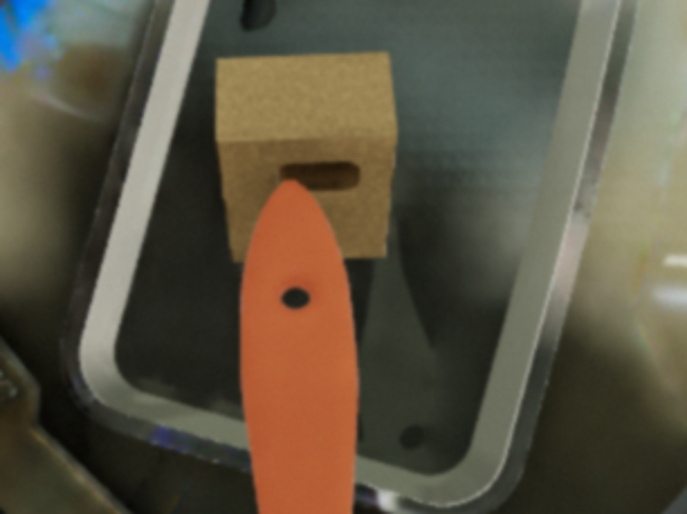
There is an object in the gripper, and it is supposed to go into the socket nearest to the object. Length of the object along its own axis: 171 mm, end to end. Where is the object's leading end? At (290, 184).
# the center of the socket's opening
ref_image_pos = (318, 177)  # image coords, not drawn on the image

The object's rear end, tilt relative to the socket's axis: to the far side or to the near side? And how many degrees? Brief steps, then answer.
Leading end at (290, 184)
50 mm back along its center line: (301, 413)
If it were straight, that would be at (297, 396)
The difference has a component of 21.0 px to the far side
At about 2.21 px/mm, that's 21.0 / 2.21 = 9.5 mm
Its rear end leans asin(9.5 / 50) = 11° that way, so its leading end points to the near side
=> far side, 11 degrees
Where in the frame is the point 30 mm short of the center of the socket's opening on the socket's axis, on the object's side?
(324, 296)
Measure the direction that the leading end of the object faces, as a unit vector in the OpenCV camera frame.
[-0.04, -0.93, 0.37]
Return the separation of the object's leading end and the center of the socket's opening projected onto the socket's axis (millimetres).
1.4 mm
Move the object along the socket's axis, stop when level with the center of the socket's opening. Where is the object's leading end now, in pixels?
(290, 179)
